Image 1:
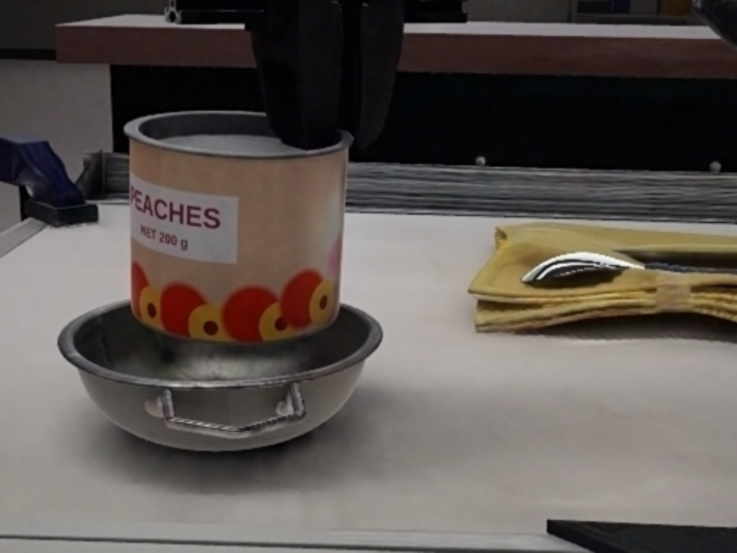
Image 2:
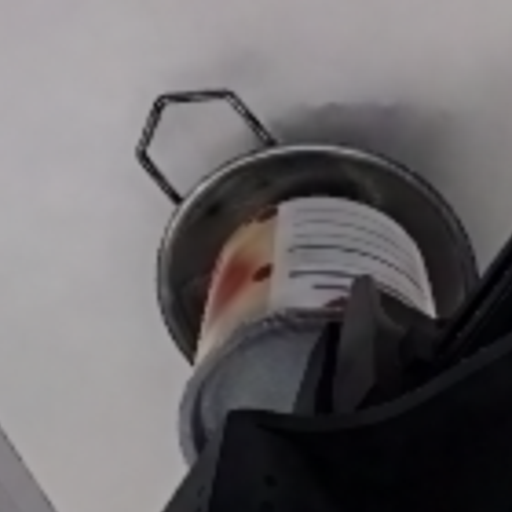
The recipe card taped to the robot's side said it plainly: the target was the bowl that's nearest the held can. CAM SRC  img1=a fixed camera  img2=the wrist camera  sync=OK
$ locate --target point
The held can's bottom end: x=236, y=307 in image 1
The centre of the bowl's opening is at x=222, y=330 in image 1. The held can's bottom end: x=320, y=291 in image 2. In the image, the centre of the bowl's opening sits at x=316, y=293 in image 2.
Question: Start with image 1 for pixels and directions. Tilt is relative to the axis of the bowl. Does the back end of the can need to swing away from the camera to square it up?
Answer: Yes
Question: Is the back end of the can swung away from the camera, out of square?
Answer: No
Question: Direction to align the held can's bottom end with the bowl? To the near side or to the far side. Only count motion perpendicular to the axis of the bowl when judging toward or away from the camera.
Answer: Near side
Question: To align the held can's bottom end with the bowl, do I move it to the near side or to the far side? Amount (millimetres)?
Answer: 3.3 mm to the near side
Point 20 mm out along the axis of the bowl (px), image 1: x=221, y=267
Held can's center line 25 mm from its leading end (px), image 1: x=238, y=229
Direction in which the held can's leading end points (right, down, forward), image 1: [-0.06, 0.95, 0.32]
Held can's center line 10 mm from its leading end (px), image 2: x=320, y=311
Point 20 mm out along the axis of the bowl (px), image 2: x=311, y=332
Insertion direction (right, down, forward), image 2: [0.06, -0.35, 0.94]
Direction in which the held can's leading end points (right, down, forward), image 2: [-0.01, -0.38, 0.93]
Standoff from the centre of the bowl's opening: 6.4 mm
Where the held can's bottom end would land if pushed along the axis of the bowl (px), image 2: x=321, y=279
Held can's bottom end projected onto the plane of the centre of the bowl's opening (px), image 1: x=236, y=326
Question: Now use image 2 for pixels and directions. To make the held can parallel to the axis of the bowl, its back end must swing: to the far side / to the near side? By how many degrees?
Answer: 1.4° to the near side
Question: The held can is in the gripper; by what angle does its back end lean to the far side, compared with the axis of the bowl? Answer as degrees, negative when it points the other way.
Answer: 1.4
